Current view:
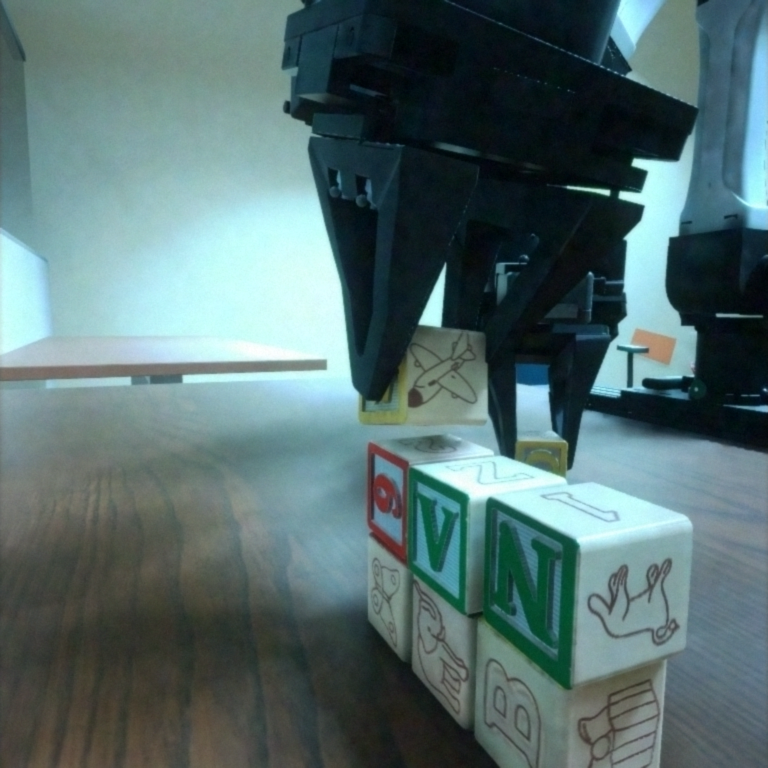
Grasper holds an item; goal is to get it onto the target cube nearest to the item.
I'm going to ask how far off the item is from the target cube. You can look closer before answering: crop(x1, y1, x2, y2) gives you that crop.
crop(280, 260, 540, 520)
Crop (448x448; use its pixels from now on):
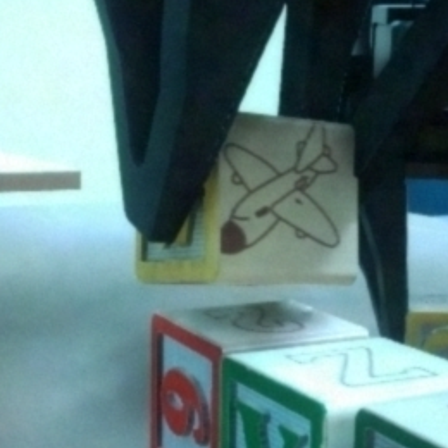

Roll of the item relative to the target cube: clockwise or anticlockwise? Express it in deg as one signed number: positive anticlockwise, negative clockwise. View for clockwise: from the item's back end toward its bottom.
+5

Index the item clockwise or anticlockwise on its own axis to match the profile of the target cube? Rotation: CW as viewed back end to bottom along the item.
clockwise

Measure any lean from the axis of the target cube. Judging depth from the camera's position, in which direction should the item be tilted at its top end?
Toward the camera's position

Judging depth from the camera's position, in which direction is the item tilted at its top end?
Away from the camera's position

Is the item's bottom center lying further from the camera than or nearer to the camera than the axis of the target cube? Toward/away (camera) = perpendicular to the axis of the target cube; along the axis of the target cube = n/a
further

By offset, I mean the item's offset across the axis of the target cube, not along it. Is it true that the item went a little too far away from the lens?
Yes

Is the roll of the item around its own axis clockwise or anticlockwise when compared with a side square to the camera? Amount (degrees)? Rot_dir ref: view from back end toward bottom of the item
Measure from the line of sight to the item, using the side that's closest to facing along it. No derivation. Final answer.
anticlockwise, 33 deg
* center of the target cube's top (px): (257, 318)
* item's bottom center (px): (242, 284)
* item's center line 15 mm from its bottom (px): (243, 204)
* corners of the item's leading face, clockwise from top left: (134, 283), (215, 282), (358, 286), (264, 286)
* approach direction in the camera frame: [-0.01, 0.99, 0.12]
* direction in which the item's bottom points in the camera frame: [-0.02, 1.00, -0.08]
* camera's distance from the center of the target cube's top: 18.5 cm
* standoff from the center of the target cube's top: 5 mm
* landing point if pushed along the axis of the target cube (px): (242, 311)
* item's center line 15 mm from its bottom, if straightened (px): (244, 205)
